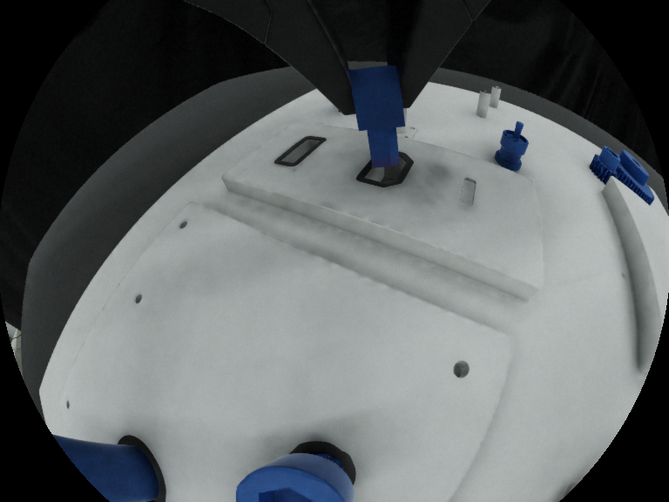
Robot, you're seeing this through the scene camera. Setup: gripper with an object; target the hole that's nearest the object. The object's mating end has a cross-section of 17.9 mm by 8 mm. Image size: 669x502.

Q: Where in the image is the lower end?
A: [384, 159]

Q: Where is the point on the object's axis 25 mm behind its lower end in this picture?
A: [372, 79]

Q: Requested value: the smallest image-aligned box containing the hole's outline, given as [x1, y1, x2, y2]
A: [365, 151, 406, 181]

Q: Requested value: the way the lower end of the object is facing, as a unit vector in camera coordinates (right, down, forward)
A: [0.19, 0.80, 0.57]

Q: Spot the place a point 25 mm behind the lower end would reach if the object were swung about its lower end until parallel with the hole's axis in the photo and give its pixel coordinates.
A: [383, 80]

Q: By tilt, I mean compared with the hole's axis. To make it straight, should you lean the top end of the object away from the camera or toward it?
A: toward

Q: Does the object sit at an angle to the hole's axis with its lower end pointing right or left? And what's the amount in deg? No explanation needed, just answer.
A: Right, 7 deg

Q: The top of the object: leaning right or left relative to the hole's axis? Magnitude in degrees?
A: Left, 7 deg

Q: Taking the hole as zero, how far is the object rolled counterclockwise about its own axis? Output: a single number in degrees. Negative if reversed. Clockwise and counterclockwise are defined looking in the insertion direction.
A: +24

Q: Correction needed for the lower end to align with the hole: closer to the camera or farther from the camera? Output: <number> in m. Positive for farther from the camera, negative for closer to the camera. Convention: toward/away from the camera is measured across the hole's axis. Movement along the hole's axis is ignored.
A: +0.004

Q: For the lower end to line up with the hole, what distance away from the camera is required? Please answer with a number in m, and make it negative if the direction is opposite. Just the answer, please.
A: +0.004
